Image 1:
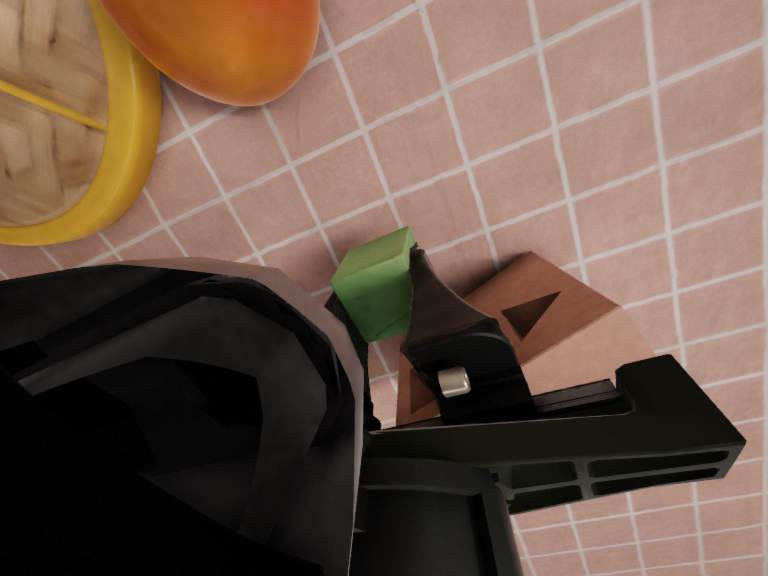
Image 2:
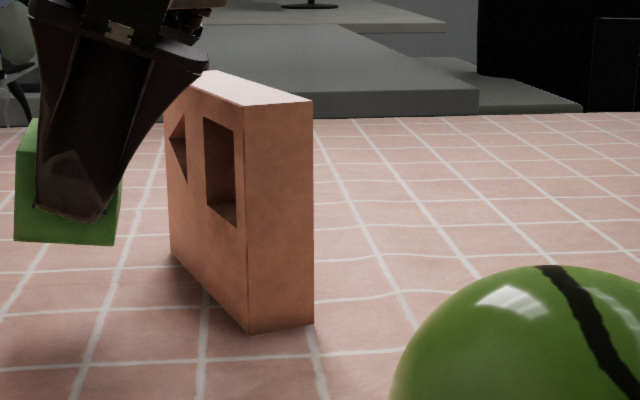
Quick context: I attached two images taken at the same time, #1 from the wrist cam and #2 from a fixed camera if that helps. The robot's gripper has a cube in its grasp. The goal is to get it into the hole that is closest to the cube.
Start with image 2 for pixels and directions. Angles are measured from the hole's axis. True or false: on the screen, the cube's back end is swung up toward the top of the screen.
True
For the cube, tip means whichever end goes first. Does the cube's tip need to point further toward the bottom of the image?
No
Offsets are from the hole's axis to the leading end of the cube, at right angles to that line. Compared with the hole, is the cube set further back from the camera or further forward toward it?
Further back
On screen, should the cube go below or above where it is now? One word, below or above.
above
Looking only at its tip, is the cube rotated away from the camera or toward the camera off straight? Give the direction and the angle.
Toward the camera, 13°
